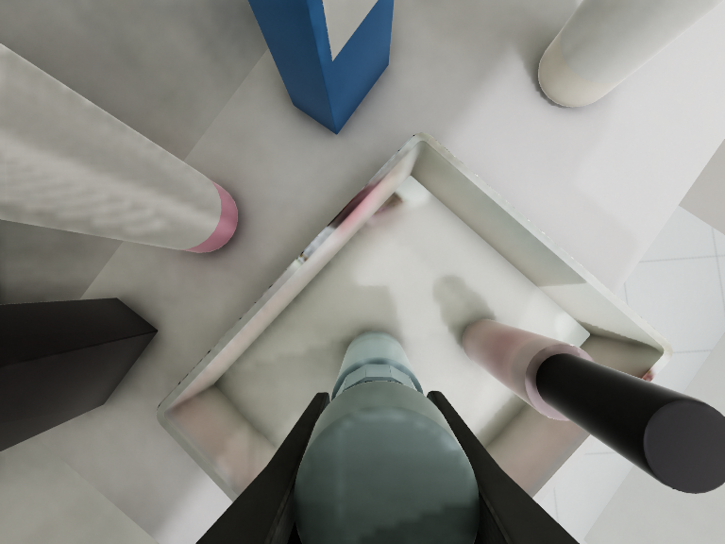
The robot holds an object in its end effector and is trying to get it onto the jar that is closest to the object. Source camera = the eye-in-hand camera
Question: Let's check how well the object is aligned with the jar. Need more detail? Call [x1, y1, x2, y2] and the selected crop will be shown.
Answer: [260, 284, 520, 544]
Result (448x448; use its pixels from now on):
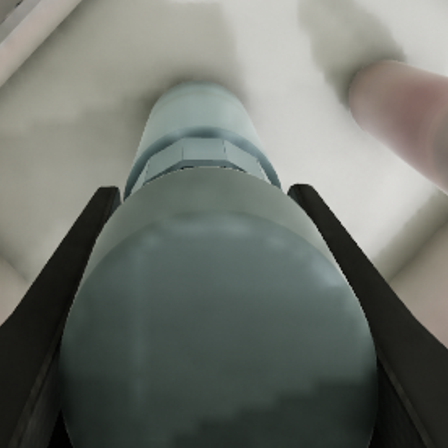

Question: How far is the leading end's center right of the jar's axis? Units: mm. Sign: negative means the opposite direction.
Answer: 0.3

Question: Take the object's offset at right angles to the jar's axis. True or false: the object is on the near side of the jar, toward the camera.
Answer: True

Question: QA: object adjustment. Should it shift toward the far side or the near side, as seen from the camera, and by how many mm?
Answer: Far side, 2.4 mm

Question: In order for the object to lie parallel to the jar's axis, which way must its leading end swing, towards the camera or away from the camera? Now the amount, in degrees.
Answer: towards, 0.1°

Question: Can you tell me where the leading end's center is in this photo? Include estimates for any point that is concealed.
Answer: (209, 290)

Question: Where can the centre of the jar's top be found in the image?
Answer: (205, 246)

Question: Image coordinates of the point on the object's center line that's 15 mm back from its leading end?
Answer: (216, 377)

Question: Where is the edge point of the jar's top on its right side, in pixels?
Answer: (292, 242)

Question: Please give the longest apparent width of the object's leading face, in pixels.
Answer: 259 px

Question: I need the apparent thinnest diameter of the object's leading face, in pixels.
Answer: 246 px

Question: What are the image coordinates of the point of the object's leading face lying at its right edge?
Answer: (334, 284)

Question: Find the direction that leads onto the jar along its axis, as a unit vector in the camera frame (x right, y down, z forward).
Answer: [0.03, 0.05, 1.00]

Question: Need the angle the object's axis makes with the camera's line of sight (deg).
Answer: 36.1°

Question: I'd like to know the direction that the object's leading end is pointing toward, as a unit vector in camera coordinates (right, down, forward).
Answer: [0.03, 0.05, 1.00]

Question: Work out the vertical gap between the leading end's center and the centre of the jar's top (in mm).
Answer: 15.3 mm

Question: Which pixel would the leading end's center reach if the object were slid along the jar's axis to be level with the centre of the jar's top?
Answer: (206, 234)

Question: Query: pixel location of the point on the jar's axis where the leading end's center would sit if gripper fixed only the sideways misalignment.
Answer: (209, 304)
